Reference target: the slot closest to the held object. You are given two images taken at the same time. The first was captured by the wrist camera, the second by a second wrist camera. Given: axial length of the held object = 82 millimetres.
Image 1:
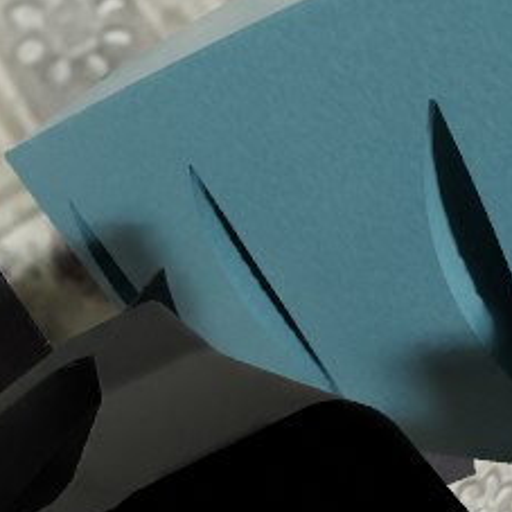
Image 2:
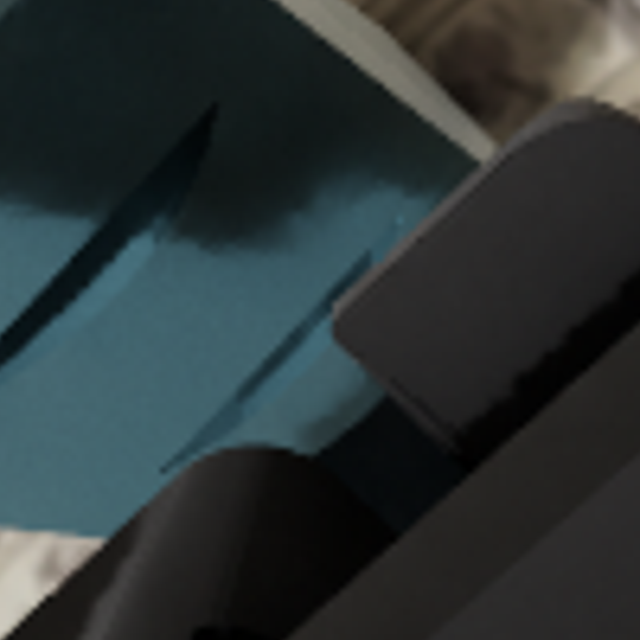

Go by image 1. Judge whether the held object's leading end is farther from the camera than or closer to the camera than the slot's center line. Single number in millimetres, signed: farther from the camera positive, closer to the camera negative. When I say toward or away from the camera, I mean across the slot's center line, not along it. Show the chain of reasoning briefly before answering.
Image 1: leading end at [232, 385], slot at [258, 296]
Image 2: leading end at [383, 378], slot at [298, 352]
Let g be the gap along the axis, d the offset away from image 1's camera, and s the offset to the right in image 1
s ≈ 5.9 mm
In image 1 it looks 14.1 mm out along the axis: 0.87 g + 0.5 d - 0.02 s = 14.1
In image 2 it looks 8.0 mm across the axis (right is positive): 0.81 d + 0.58 s = 8.0
Solving: g = 13.1 mm, d = 5.7 mm
So: 5.7
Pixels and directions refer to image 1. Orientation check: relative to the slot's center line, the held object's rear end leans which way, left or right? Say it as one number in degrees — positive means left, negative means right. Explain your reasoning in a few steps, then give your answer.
Leading end at [232, 385]
10 mm back along its center line: [203, 430]
If it were straight, that would be at [196, 429]
The difference has a component of 5.1 px right
At about 6.26 px/mm, that's 5.1 / 6.26 = 0.8 mm
Its rear end leans asin(0.8 / 10) = 5° that way, so its leading end points left
So: -5
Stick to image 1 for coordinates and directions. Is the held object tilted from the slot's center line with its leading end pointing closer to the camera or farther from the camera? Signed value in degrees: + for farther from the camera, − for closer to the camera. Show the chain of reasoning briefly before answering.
Leading end at [232, 385]
10 mm back along its center line: [203, 430]
If it were straight, that would be at [196, 429]
The difference has a component of 2.4 px closer to the camera
At about 1.88 px/mm, that's 2.4 / 1.88 = 1.3 mm
Its rear end leans asin(1.3 / 10) = 7° that way, so its leading end points farther from the camera
So: 7
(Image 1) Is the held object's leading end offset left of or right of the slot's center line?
Right
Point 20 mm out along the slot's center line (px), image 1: [186, 383]
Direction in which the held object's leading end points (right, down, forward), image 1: [0.48, -0.58, 0.66]
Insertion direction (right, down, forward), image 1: [0.58, -0.60, 0.54]
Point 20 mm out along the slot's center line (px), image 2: [364, 453]
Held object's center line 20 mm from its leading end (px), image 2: [448, 484]
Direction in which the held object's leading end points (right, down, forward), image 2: [-0.45, -0.46, 0.76]
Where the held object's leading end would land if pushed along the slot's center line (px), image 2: [339, 316]
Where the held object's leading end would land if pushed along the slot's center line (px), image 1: [275, 330]
